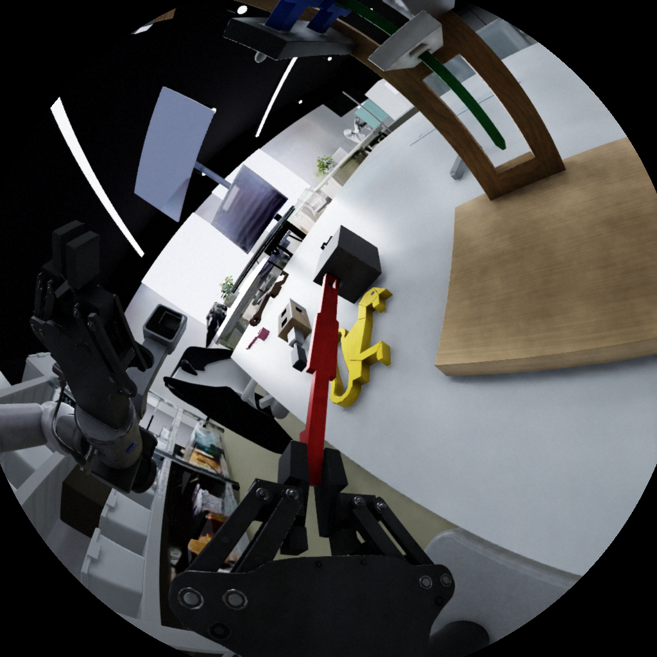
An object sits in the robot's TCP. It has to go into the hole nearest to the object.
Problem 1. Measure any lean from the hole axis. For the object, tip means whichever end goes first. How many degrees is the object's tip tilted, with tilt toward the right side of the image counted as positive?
-2°
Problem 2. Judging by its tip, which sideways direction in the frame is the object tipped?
Left
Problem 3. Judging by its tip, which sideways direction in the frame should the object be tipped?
Right
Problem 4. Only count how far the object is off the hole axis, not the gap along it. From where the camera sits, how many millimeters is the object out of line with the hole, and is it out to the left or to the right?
2 mm, to the left
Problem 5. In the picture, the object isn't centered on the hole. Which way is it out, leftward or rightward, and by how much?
Leftward, 2 mm
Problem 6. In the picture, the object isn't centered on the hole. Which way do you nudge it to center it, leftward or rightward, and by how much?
Rightward, 2 mm
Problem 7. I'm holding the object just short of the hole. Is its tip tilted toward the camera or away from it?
Away from the camera.
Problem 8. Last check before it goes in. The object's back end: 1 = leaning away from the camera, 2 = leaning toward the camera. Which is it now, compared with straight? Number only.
2
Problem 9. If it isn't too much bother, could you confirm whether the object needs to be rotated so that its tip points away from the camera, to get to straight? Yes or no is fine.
No
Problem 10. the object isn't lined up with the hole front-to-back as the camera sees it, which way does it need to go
back, away from the camera
